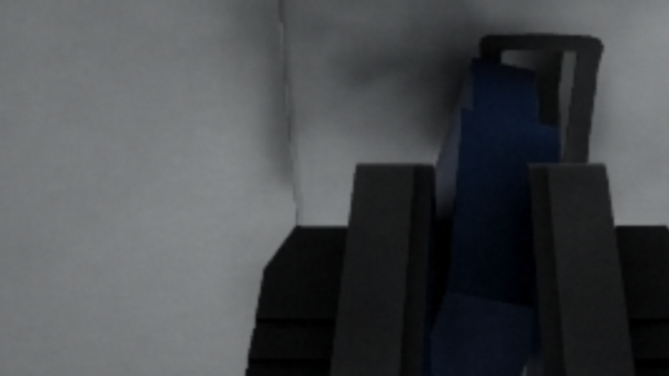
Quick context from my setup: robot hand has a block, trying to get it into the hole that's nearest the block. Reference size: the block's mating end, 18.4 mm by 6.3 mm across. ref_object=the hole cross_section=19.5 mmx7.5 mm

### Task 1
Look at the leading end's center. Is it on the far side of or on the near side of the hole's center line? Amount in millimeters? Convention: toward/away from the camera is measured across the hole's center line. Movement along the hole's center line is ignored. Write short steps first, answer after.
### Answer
Leading end at (478, 136), hole at (533, 113)
Gap along the axis ≈ 3.0 mm
Pushed straight in, it lands at (478, 112)
Its miss has a component of 2.9 px to the near side
Scale that way ≈ 6.23 px/mm
Offset = 2.9 / 6.23 = 0.5 mm
Answer: Near side, 0.5 mm
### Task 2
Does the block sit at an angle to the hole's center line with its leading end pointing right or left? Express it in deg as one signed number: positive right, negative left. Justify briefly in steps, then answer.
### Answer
Leading end at (478, 136)
20 mm back along its center line: (480, 283)
If it were straight, that would be at (479, 316)
The difference has a component of 2.5 px right
At about 11.35 px/mm, that's 2.5 / 11.35 = 0.2 mm
Its rear end leans asin(0.2 / 20) = 1° that way, so its leading end points left
Answer: -1
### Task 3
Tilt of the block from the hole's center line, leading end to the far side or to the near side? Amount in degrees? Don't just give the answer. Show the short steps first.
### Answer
Leading end at (478, 136)
20 mm back along its center line: (480, 283)
If it were straight, that would be at (479, 316)
The difference has a component of 27.9 px to the near side
At about 6.09 px/mm, that's 27.9 / 6.09 = 4.6 mm
Its rear end leans asin(4.6 / 20) = 13° that way, so its leading end points to the far side
Answer: Far side, 13°
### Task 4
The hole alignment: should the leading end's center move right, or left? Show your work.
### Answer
Leading end at (478, 136), hole at (533, 113)
Gap along the axis ≈ 3.0 mm
Pushed straight in, it lands at (478, 112)
Its miss has a component of 55.5 px left
Scale that way ≈ 9.99 px/mm
Offset = 55.5 / 9.99 = 5.6 mm
Answer: Right
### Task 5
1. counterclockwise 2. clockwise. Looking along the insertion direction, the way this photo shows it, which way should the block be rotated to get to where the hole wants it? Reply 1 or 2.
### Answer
1
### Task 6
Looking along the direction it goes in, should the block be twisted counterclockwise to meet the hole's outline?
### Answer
Yes.
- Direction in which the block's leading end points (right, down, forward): [-0.01, -0.52, 0.85]
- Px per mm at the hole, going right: 10.0
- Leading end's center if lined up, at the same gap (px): (534, 137)
